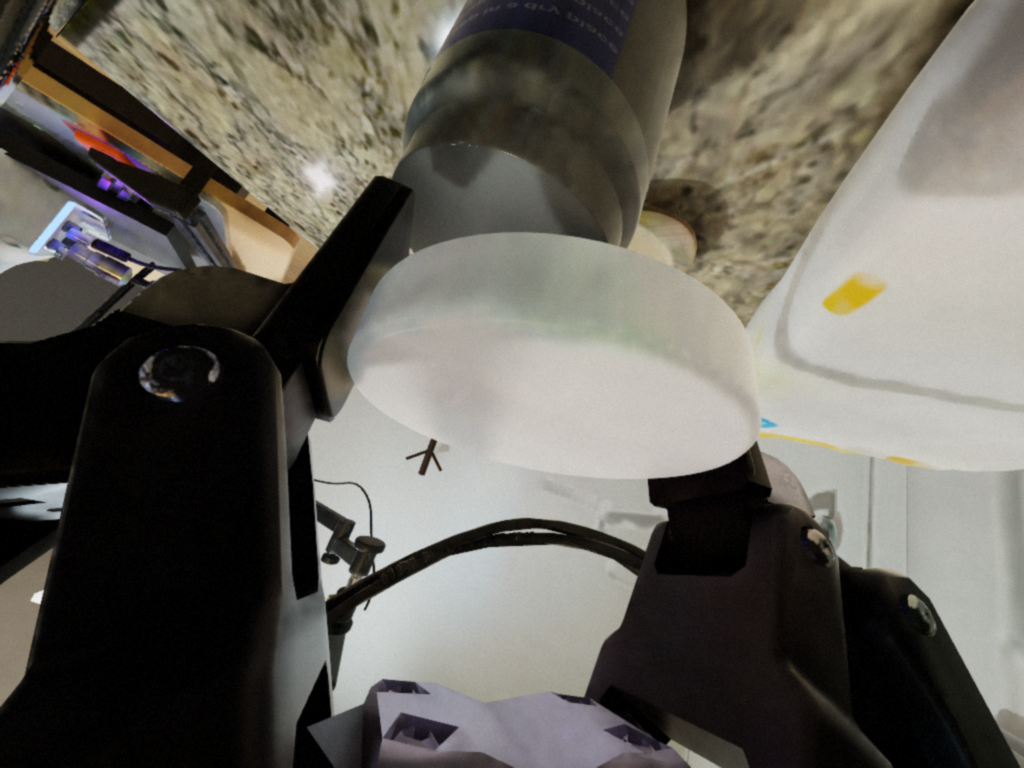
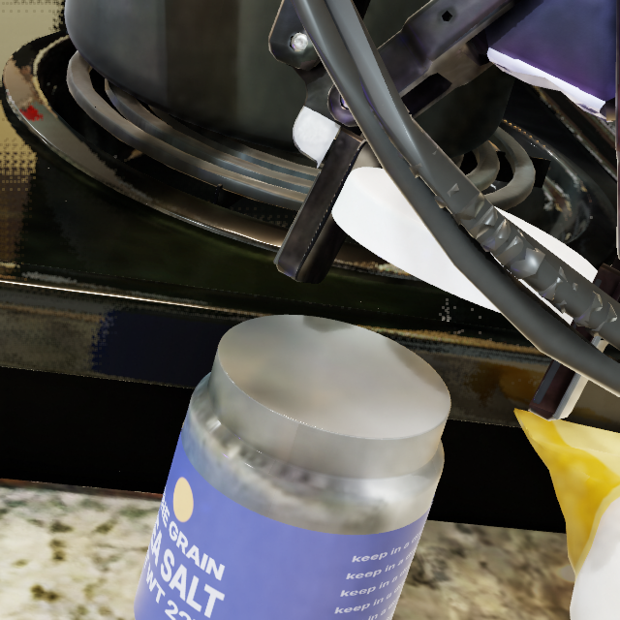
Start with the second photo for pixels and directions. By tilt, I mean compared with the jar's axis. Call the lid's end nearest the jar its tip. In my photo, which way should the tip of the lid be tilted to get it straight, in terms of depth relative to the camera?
Away from the camera
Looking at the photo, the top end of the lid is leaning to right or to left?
right
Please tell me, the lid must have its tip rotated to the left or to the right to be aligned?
To the right.
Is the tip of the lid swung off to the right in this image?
No.
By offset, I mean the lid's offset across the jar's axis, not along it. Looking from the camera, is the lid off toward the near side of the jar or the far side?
Far side
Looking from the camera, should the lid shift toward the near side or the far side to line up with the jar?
Near side
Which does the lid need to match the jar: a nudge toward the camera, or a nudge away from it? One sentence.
It needs a nudge toward the camera.
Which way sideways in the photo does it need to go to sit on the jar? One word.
left
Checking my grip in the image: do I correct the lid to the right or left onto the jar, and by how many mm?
Left, 21 mm
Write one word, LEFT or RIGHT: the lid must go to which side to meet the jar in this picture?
LEFT
